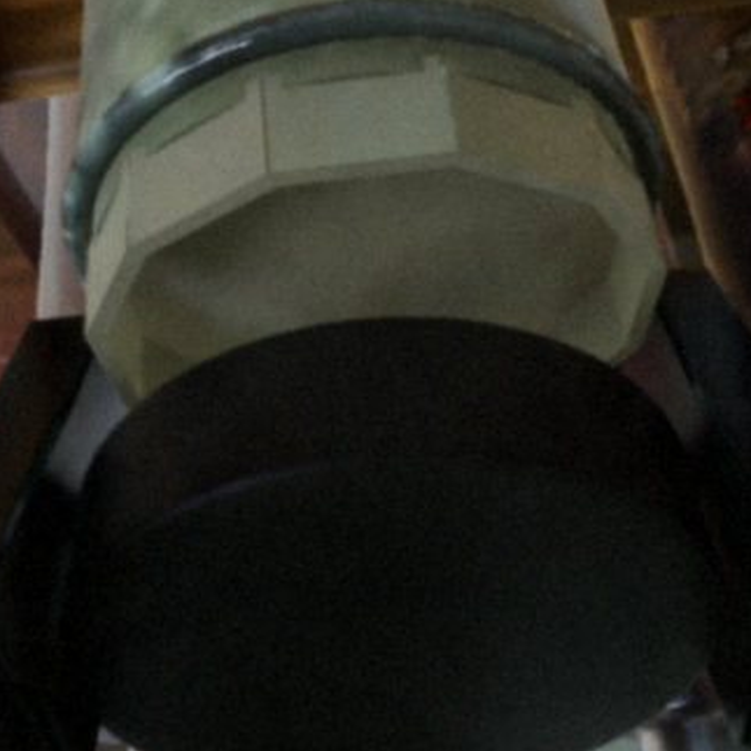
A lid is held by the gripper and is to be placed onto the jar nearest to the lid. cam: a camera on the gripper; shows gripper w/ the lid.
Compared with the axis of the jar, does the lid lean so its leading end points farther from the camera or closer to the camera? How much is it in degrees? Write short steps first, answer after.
If it were straight, the lid would be seen about 70° from end-on
It's seen about 55° from end-on
Its tail end leans 70 - 55 = 15° closer to the camera, so its leading end points farther from the camera
Answer: Farther, 15°

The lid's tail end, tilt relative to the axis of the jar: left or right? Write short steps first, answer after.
Leading end at (387, 535)
10 mm back along its center line: (394, 643)
If it were straight, that would be at (400, 656)
The difference has a component of 4.3 px left
At about 12.91 px/mm, that's 4.3 / 12.91 = 0.3 mm
Its tail end leans asin(0.3 / 10) = 2° that way, so its leading end points right
Answer: Left

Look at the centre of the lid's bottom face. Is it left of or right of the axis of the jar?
Left

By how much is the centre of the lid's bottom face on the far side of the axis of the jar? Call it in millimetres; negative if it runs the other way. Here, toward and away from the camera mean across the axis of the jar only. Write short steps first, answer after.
Leading end at (387, 535), jar at (380, 342)
Gap along the axis ≈ 11.1 mm
Pushed straight on, it lands at (373, 417)
Its miss has a component of 73.2 px farther from the camera
Scale that way ≈ 5.7 px/mm
Offset = 73.2 / 5.7 = 12.8 mm
Answer: 12.8

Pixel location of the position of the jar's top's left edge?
(98, 375)

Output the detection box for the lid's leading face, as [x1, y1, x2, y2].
[79, 314, 689, 680]

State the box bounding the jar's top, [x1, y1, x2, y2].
[94, 156, 661, 459]

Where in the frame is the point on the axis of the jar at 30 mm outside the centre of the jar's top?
(431, 746)

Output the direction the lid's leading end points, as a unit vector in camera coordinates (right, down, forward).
[-0.06, -0.71, 0.70]
